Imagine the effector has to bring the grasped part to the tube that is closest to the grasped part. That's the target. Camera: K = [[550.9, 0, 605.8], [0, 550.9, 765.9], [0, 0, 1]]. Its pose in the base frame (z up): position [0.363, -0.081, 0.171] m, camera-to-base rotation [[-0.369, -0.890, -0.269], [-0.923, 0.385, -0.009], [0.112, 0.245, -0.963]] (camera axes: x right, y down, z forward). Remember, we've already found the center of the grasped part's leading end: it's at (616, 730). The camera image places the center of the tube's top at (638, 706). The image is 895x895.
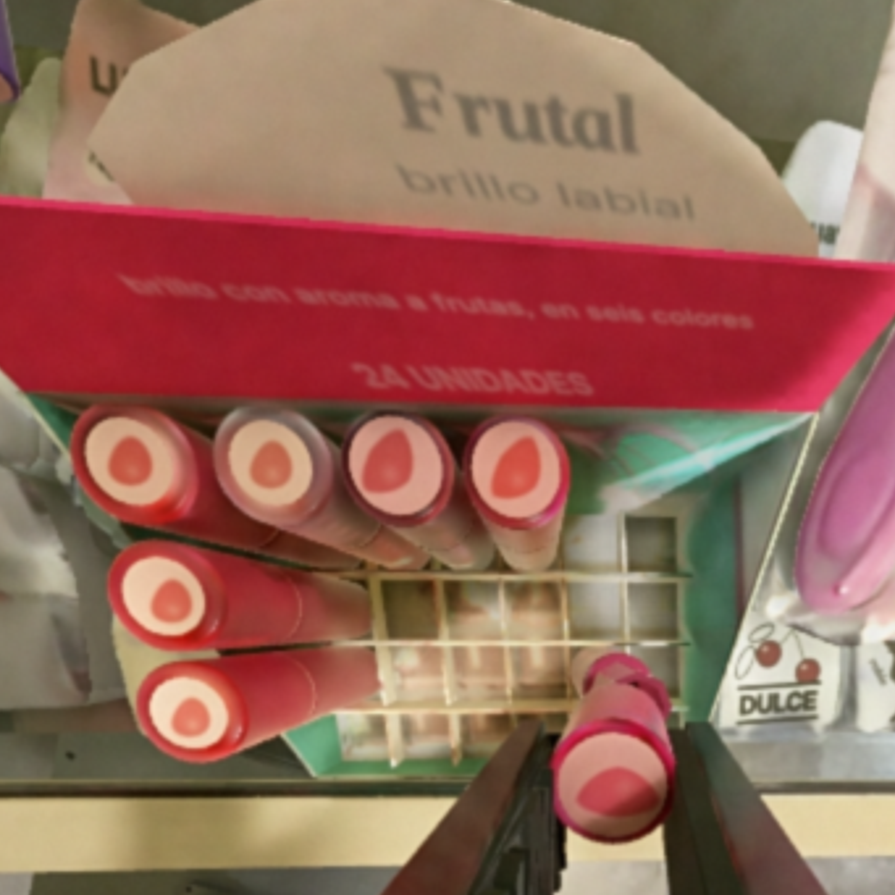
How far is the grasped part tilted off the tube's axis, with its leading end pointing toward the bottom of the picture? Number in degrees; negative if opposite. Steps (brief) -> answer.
Leading end at (616, 730)
30 mm back along its center line: (612, 786)
If it were straight, that would be at (647, 774)
The difference has a component of 11.4 px toward the bottom of the picture
At about 7.62 px/mm, that's 11.4 / 7.62 = 1.5 mm
Its tail end leans asin(1.5 / 30) = 3° that way, so its leading end points toward the top of the picture
=> -3

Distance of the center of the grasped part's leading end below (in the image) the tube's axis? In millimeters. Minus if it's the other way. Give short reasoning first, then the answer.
Leading end at (616, 730), tube at (638, 706)
Gap along the axis ≈ 4.3 mm
Pushed straight on, it lands at (613, 726)
Its miss has a component of 19.3 px toward the bottom of the picture
Scale that way ≈ 5.34 px/mm
Offset = 19.3 / 5.34 = 3.6 mm
=> 3.6

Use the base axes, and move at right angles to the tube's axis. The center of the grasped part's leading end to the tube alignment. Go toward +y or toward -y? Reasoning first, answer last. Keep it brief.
Move to the right ≈ 4.6 mm, along [-0.37, -0.93, 0.00]
Move toward the bottom of the picture ≈ -3.6 mm, along [-0.93, 0.37, 0.00]
y: 4.6 × -0.93 + -3.6 × 0.37 = -5.6 mm
=> -y

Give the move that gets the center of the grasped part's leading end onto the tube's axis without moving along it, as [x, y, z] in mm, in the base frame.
[1.7, -5.6, 0.0]

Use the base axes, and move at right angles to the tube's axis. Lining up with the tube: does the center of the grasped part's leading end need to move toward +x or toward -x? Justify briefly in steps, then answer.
Move to the right ≈ 4.6 mm, along [-0.37, -0.93, 0.00]
Move toward the bottom of the picture ≈ -3.6 mm, along [-0.93, 0.37, 0.00]
x: 4.6 × -0.37 + -3.6 × -0.93 = 1.6 mm
=> +x

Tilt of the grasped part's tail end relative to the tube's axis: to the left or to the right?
left

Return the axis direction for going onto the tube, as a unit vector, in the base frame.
[0.00, 0.00, -1.00]

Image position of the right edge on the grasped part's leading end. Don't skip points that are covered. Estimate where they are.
(664, 731)

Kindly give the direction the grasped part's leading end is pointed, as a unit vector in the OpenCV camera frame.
[0.03, -0.29, 0.96]

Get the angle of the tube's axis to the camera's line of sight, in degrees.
13 deg

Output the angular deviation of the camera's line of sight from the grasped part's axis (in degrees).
13 deg

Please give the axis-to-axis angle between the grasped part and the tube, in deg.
9 deg
